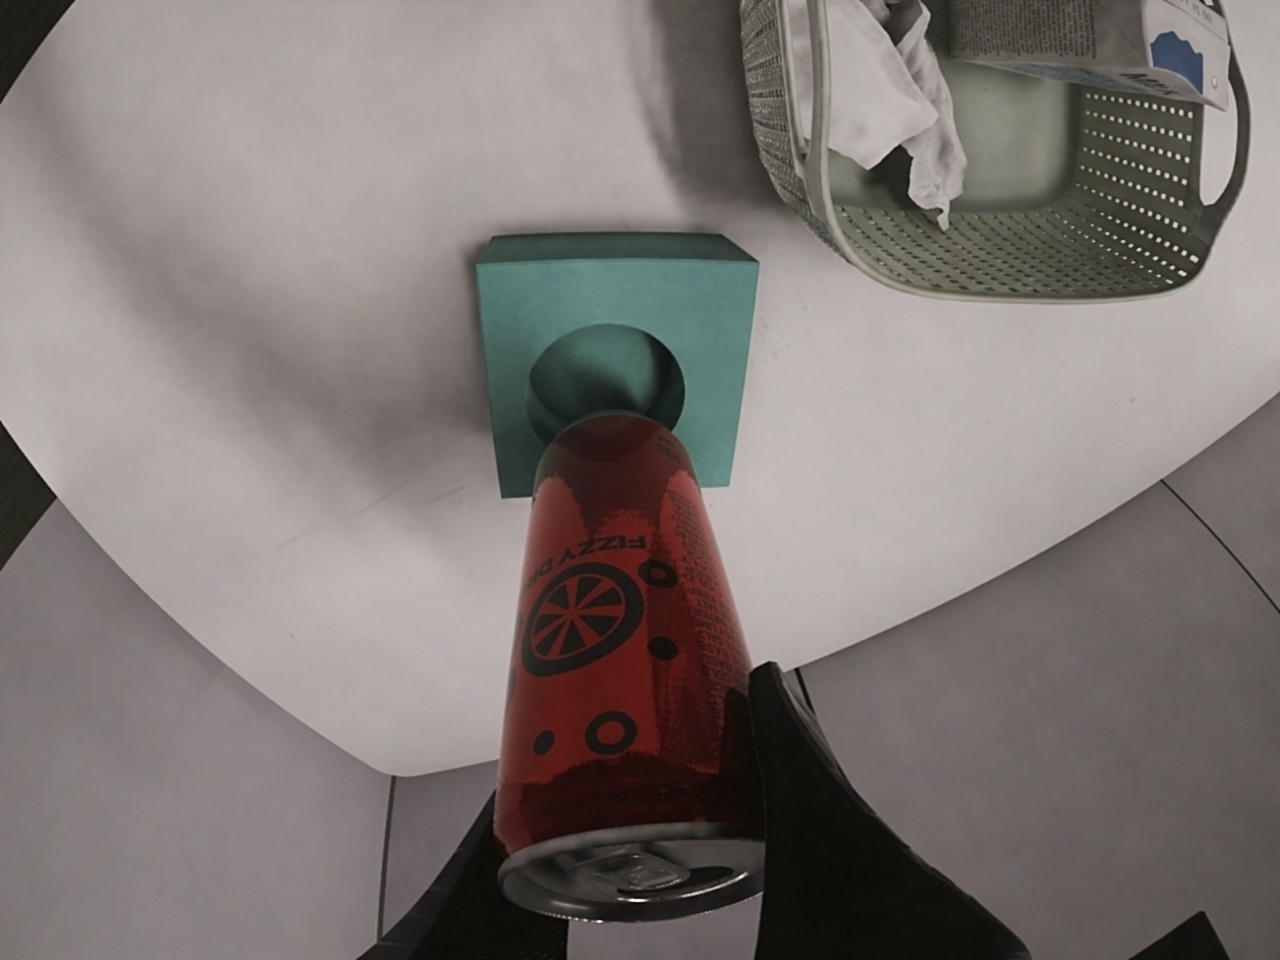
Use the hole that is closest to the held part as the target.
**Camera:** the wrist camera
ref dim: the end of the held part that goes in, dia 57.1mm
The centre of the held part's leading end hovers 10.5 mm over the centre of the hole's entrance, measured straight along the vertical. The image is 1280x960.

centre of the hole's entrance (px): [605, 399]
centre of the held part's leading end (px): [614, 474]
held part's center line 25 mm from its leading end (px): [617, 512]
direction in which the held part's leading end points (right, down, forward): [-0.08, -0.52, 0.85]
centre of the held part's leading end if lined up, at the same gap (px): [608, 413]
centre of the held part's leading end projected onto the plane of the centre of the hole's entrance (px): [612, 458]
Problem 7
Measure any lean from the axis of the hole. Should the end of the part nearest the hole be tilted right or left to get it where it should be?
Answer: left
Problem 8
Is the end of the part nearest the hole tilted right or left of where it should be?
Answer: right
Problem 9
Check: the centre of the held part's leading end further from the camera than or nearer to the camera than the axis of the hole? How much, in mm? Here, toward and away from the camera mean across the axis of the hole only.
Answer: 26 mm further
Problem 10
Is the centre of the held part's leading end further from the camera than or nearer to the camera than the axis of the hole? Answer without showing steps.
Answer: further
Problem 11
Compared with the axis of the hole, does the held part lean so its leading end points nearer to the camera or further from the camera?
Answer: further
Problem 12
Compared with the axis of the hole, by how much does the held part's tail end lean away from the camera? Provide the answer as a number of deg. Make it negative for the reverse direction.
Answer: -5
